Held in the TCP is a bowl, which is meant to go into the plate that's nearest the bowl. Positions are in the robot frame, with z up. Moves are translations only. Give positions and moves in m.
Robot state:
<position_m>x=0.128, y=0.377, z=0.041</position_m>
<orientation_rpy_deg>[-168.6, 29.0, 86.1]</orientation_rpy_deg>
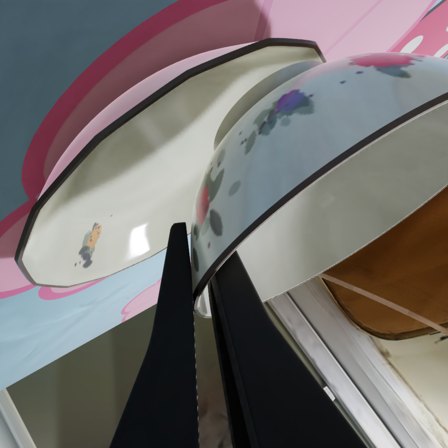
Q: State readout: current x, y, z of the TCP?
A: x=0.128, y=0.377, z=0.041

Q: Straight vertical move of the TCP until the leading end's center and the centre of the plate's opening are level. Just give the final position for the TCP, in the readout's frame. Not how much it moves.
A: x=0.128, y=0.377, z=0.035

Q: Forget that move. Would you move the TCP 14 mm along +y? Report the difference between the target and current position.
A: x=0.000, y=0.014, z=0.000
